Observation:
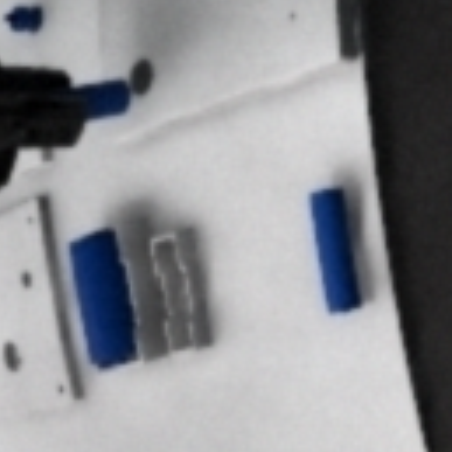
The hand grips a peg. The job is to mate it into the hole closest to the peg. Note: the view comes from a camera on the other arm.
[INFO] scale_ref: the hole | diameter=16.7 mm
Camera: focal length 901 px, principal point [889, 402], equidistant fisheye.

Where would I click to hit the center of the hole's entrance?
[141, 77]

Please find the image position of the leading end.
[123, 96]

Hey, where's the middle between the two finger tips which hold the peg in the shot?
[59, 107]

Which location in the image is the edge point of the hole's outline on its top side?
[143, 58]

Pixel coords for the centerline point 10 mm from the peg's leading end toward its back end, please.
[105, 99]

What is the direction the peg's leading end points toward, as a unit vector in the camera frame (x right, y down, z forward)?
[0.25, -0.35, 0.90]

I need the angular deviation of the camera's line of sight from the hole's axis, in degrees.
48

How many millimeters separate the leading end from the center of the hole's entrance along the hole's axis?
9 mm

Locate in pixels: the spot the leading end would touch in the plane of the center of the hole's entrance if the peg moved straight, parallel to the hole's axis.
[137, 96]

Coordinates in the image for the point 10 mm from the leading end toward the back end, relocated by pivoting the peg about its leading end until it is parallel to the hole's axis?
[107, 96]

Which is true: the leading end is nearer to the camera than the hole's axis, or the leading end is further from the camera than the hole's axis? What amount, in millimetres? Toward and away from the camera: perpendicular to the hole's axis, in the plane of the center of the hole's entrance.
Can't tell exactly from this view: somewhere between 8 mm nearer and 3 mm further. I'd look again from closer, or from another side.

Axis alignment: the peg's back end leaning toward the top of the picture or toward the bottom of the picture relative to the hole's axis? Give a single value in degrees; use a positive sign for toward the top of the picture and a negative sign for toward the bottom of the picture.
-8

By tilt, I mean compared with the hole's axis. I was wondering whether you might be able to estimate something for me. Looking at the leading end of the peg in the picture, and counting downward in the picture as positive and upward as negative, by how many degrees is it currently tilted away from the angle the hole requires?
-8°

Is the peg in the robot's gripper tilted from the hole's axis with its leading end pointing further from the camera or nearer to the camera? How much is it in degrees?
Can't tell exactly from this view: probably between 19 degrees nearer and 15 degrees further. A closer look or another angle would help.
